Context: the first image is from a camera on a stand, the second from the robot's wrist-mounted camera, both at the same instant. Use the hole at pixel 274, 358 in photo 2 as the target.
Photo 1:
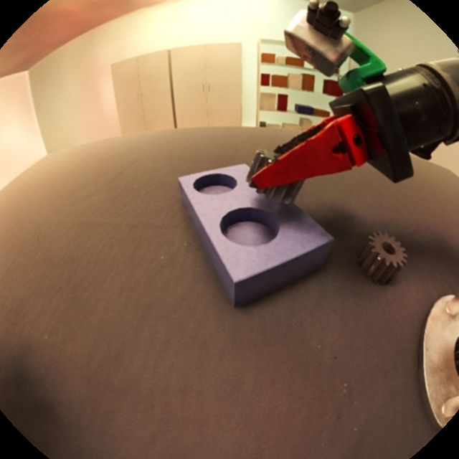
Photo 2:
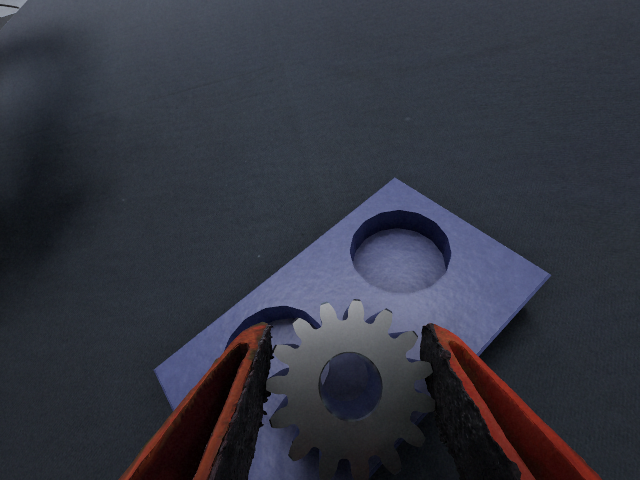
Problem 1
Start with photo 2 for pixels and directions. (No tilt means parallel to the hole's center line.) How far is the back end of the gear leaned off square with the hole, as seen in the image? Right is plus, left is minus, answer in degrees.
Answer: 8°
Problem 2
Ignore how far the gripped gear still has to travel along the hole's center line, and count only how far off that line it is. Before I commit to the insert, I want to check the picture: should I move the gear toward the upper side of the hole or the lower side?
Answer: Move it toward the upper side in the picture.
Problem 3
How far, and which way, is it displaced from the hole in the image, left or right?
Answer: 29 mm right
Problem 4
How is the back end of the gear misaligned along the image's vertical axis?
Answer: Tilted down
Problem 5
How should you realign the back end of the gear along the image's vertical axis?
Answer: Tilt it up
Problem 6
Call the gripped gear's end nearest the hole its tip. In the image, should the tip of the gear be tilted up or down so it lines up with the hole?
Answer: down
